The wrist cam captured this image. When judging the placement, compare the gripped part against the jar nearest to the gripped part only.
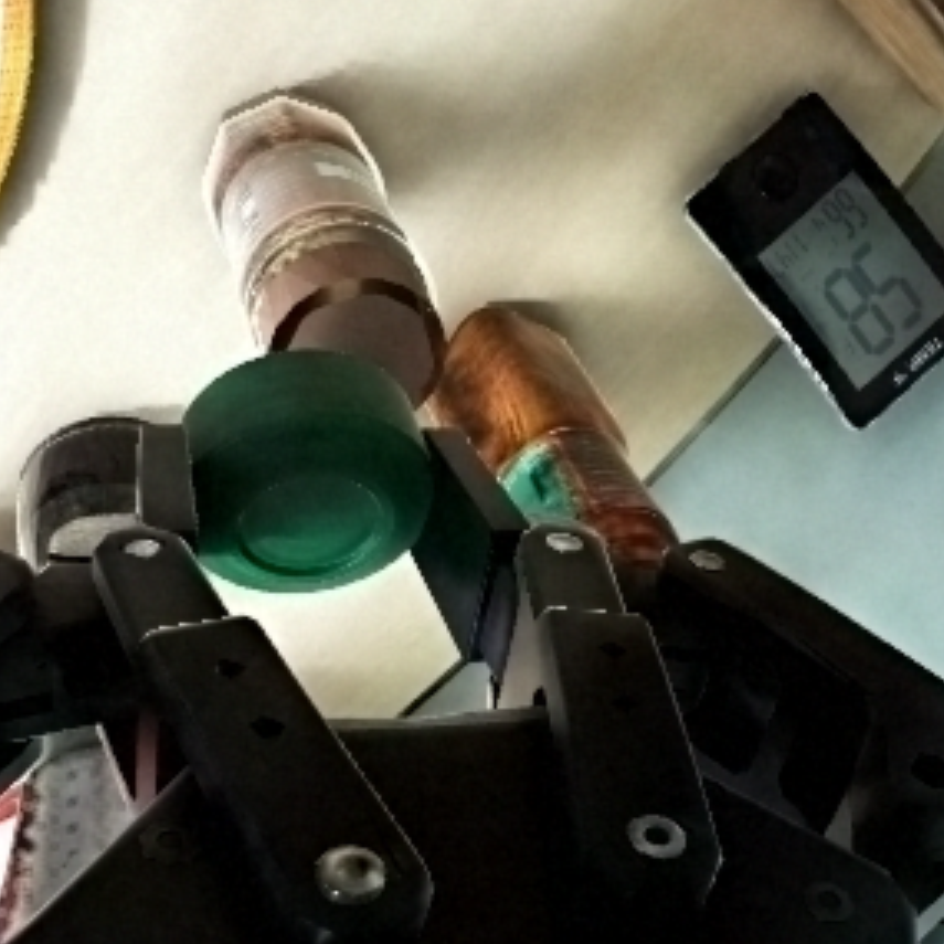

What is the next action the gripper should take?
Tilt the gripped part's rear end 4 deg right and 8 deg towards the camera, pivoting on its leading end. Move the gripped part 14.5 mm right and 5.7 mm away from the camera. Then slide it straight on.
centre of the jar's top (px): (357, 363)
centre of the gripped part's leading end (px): (296, 442)
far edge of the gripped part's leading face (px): (324, 518)
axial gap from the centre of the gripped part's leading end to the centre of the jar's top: 26.2 mm
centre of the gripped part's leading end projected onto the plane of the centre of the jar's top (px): (276, 362)
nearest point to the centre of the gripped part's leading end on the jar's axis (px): (386, 443)
